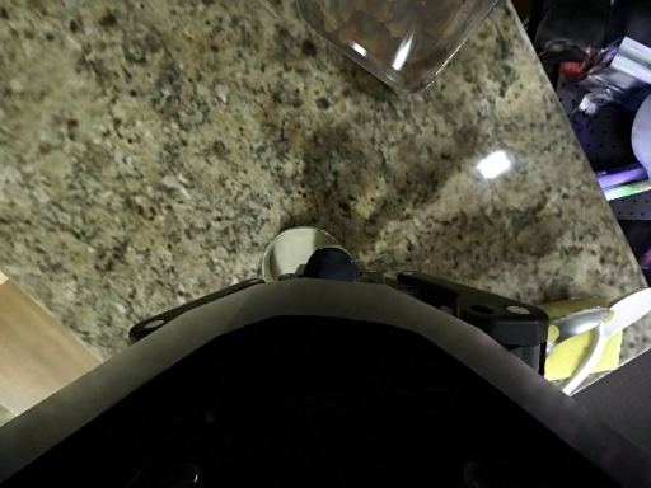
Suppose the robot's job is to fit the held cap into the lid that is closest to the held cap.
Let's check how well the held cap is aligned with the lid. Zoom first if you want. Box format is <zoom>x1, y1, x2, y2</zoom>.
<zoom>170, 180, 430, 440</zoom>
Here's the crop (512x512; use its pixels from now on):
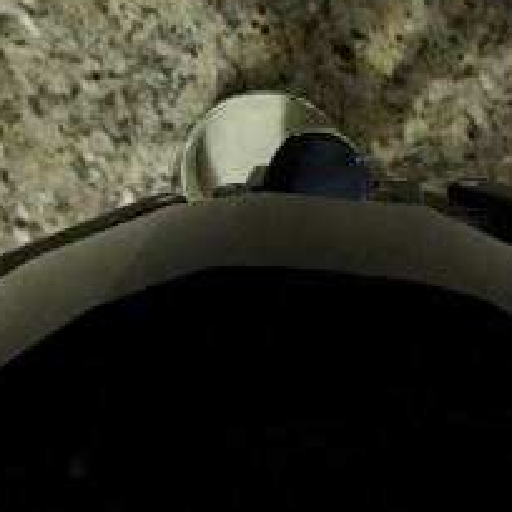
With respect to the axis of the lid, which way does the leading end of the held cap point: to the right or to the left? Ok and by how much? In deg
right, 4°
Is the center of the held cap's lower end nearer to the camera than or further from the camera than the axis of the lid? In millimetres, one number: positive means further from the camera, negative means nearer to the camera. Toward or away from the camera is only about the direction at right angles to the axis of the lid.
-3
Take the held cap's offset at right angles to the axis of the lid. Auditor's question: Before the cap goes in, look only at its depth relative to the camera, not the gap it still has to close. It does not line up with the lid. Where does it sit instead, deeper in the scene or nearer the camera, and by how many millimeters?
Nearer the camera, 3 mm
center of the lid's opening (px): (265, 175)
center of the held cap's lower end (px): (317, 173)
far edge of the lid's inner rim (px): (262, 250)
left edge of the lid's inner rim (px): (184, 170)
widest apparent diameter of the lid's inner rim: 162 px
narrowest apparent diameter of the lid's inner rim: 154 px
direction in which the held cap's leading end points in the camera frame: [0.05, -0.14, 0.99]
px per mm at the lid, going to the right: 2.3
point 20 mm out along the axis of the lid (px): (261, 190)
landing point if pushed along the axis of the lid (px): (316, 171)
